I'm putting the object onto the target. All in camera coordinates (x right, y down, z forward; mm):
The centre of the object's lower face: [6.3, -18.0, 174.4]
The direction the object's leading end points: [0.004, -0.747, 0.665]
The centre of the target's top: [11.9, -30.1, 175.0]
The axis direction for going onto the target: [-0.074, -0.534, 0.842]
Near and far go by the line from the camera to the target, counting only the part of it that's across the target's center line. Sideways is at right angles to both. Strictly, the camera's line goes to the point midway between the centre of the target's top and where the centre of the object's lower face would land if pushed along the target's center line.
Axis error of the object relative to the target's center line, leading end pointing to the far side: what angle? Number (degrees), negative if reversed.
-14
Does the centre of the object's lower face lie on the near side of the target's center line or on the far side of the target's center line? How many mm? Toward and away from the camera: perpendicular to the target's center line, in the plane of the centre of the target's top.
Far side, 7.9 mm
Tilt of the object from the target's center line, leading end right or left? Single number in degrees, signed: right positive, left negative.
8
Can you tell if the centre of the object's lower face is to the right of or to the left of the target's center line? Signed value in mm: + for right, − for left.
-8.6
